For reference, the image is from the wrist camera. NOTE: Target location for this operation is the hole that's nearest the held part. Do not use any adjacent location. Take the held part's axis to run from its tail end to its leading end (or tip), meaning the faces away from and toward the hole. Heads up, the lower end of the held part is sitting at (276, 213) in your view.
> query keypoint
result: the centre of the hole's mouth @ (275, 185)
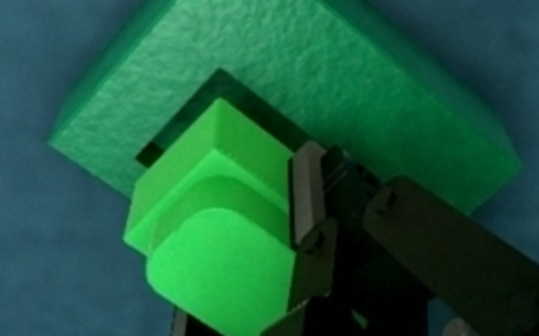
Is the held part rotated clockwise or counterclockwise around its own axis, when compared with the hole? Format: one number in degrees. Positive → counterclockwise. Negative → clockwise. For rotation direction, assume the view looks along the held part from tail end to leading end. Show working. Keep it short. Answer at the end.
Across its leading end, its midline runs from (176, 140) to (368, 279)
Matched to the hole, that would run from (175, 141) to (369, 279)
So it's rolled about 1° clockwise
So: -1

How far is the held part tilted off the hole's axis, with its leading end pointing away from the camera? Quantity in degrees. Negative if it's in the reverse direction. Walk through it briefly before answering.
Leading end at (276, 213)
30 mm back along its center line: (278, 294)
If it were straight, that would be at (279, 292)
The difference has a component of 1.7 px away from the camera
At about 3.58 px/mm, that's 1.7 / 3.58 = 0.5 mm
Its tail end leans asin(0.5 / 30) = 1° that way, so its leading end points toward the camera
So: -1

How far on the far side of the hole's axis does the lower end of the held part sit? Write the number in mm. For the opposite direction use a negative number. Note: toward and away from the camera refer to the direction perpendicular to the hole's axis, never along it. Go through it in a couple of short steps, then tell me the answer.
Leading end at (276, 213), hole at (275, 185)
Gap along the axis ≈ 16.9 mm
Pushed straight in, it lands at (275, 176)
Its miss has a component of 8.9 px toward the camera
Scale that way ≈ 3.17 px/mm
Offset = 8.9 / 3.17 = 2.8 mm
So: -2.8

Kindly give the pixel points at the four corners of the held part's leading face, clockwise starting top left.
(219, 96), (412, 242), (326, 315), (134, 183)

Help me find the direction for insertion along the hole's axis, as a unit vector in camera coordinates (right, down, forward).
[-0.02, -0.48, 0.88]

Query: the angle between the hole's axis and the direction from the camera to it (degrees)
33°

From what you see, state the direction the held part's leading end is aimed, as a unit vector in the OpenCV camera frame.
[-0.01, -0.49, 0.87]
